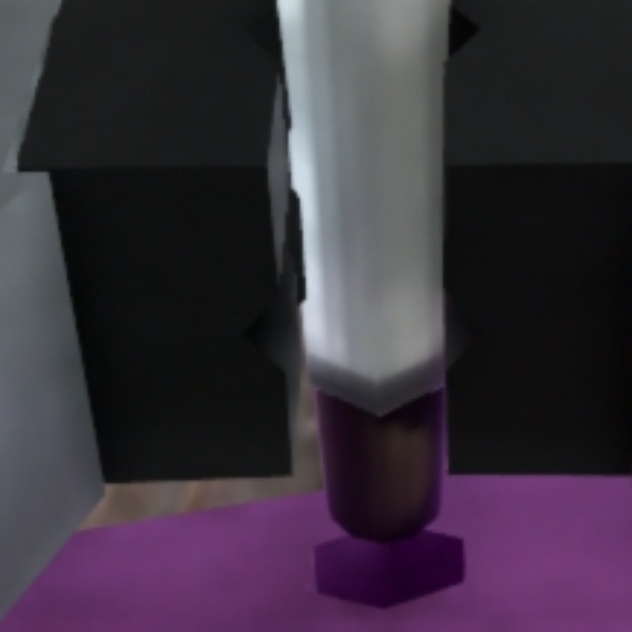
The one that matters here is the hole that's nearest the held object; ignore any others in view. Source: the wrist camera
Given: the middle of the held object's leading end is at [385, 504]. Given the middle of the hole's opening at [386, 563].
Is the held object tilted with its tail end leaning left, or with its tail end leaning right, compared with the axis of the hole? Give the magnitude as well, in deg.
1° right

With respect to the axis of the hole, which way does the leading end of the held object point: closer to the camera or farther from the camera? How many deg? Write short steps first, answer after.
If it were straight, the held object would be seen about 64° from end-on
It's seen about 37° from end-on
Its tail end leans 64 - 37 = 27° closer to the camera, so its leading end points farther from the camera
Answer: 27° farther
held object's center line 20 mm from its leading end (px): [376, 257]
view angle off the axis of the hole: 62°
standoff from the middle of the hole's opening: 3.6 mm
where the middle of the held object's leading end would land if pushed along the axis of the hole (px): [389, 562]
